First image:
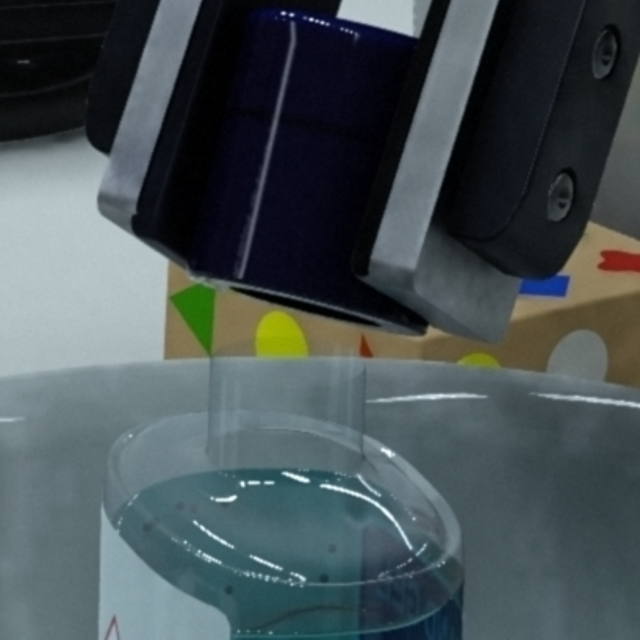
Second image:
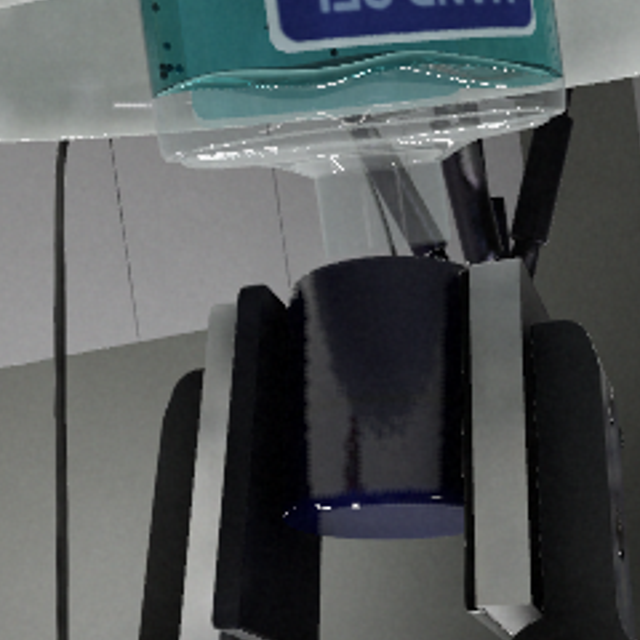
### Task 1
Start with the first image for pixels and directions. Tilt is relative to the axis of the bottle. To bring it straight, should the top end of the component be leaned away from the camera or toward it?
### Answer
Lean it 22 degrees toward the camera.
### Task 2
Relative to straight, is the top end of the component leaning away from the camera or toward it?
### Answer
It leans 22 degrees away from the camera.
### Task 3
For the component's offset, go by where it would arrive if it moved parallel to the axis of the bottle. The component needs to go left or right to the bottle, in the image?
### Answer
Left
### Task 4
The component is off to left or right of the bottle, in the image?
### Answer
Right
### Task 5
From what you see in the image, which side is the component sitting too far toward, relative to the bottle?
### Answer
The right
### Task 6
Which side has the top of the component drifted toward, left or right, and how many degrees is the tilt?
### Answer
Right, 13°
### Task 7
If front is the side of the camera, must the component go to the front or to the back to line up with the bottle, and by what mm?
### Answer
To the front, 1.7 mm.
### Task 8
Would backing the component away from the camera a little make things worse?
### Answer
Yes
